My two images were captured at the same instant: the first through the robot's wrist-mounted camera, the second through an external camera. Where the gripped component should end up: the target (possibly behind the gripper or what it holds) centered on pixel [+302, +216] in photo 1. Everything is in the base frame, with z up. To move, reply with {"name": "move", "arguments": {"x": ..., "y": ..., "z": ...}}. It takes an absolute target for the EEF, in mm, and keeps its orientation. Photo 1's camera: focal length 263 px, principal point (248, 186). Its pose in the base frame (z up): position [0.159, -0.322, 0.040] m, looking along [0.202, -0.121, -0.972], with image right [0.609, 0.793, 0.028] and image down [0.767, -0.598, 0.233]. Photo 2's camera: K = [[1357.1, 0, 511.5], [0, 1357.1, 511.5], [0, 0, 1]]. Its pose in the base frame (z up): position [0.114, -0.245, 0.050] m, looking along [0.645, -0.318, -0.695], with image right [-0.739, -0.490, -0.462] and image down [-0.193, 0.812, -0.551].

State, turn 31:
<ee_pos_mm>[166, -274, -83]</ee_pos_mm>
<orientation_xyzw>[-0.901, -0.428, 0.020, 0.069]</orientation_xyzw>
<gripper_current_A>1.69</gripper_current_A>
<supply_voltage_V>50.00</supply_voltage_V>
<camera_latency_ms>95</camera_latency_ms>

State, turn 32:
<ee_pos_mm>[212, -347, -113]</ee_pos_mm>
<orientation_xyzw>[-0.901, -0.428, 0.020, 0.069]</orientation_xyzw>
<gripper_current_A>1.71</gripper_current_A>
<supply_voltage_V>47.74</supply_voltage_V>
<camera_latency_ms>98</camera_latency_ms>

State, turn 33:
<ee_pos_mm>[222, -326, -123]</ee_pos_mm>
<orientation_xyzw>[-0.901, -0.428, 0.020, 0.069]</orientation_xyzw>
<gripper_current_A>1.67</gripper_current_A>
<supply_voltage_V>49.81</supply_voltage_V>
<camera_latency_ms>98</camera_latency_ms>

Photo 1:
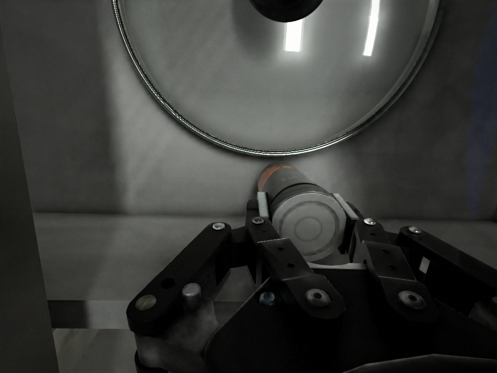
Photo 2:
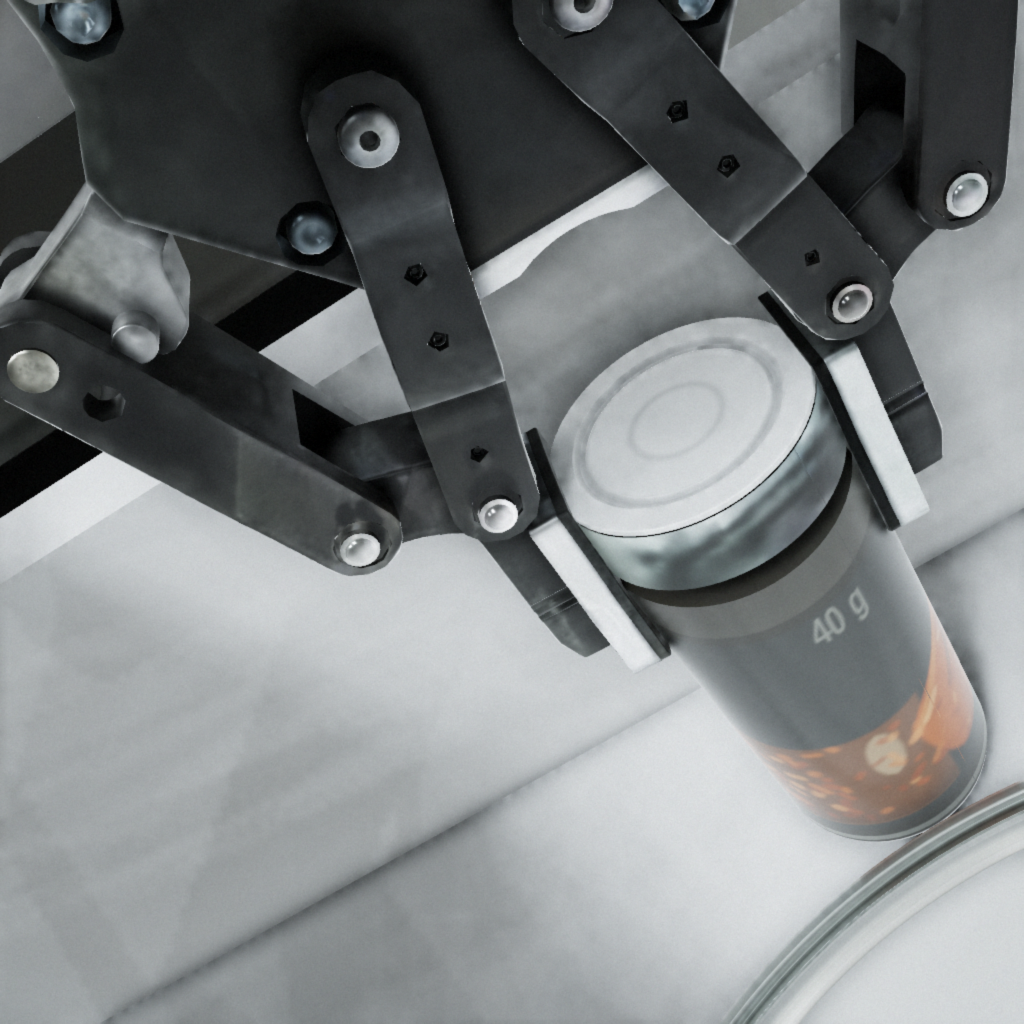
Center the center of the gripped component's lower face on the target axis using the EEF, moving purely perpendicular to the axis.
{"name": "move", "arguments": {"x": 222, "y": -326, "z": -123}}
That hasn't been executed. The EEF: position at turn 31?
[166, -274, -83]
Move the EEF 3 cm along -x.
{"name": "move", "arguments": {"x": 192, "y": -326, "z": -123}}
